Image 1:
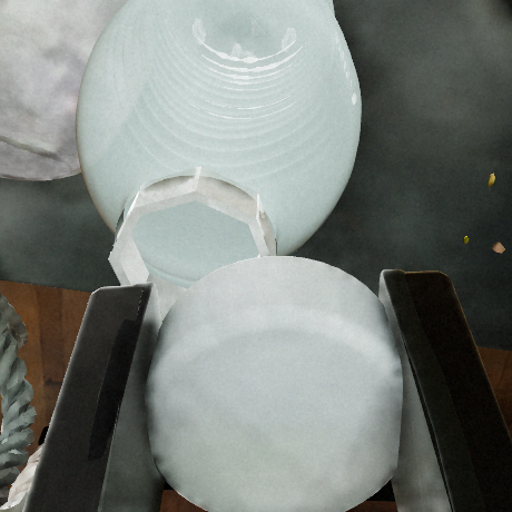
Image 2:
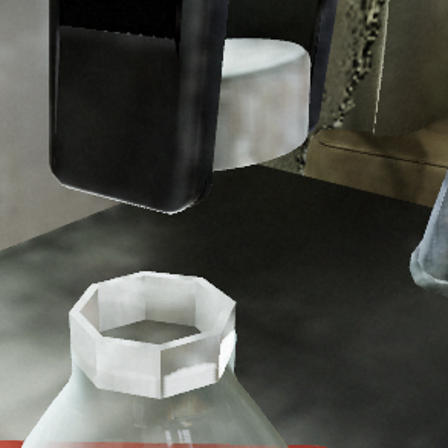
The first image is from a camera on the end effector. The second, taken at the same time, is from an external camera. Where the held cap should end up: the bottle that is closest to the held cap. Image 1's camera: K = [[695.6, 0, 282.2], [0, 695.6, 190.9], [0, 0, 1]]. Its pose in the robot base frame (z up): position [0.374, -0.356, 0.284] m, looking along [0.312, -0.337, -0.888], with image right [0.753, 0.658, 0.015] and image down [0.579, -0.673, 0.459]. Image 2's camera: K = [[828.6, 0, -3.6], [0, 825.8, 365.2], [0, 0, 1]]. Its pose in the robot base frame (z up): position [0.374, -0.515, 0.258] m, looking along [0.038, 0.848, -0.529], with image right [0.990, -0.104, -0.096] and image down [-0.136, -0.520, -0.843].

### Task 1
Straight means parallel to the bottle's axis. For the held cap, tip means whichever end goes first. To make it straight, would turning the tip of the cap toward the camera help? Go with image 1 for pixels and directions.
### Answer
Yes
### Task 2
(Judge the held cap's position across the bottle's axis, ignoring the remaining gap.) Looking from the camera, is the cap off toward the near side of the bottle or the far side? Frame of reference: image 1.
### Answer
Near side
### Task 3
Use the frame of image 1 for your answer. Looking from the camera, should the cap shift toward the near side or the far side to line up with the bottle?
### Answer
Far side
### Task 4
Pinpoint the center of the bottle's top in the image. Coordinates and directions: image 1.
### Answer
[193, 265]
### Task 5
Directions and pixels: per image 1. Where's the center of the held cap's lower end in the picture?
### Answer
[277, 362]
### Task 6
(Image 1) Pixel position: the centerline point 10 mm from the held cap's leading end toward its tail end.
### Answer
[279, 419]
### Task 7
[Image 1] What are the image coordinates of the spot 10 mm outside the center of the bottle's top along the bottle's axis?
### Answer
[185, 306]
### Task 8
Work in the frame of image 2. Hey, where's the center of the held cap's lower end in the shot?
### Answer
[199, 142]
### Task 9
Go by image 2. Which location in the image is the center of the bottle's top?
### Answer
[151, 306]
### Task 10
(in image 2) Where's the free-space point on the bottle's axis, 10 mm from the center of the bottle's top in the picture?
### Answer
[152, 246]
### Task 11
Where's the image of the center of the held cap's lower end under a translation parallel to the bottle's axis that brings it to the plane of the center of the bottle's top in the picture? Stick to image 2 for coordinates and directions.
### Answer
[194, 275]
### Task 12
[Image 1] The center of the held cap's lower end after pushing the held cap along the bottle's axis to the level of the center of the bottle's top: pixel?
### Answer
[276, 263]
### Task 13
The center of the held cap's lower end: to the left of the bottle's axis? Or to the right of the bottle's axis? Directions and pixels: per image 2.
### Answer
right
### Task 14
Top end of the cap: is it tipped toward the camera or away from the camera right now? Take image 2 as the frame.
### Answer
away
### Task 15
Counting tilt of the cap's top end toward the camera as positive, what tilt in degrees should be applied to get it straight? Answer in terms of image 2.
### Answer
3°
